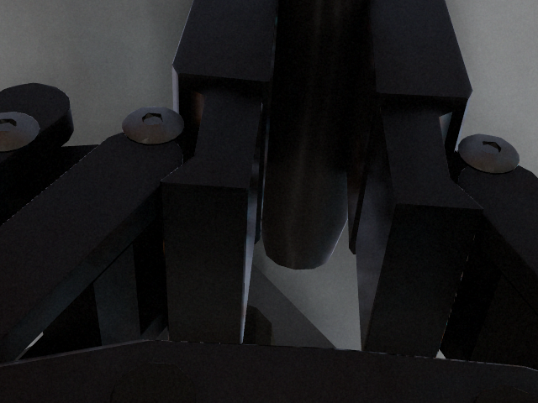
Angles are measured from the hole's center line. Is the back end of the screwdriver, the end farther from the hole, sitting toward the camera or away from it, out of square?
Away from it
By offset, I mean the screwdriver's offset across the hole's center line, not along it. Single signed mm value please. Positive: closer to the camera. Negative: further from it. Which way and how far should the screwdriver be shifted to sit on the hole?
-0.9
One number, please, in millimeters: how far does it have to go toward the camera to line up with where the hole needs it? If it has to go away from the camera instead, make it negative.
-0.9 mm
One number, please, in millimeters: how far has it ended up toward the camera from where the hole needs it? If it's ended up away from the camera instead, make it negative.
+0.9 mm
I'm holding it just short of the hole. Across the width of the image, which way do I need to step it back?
To the left.
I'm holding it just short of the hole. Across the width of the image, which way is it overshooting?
To the right.
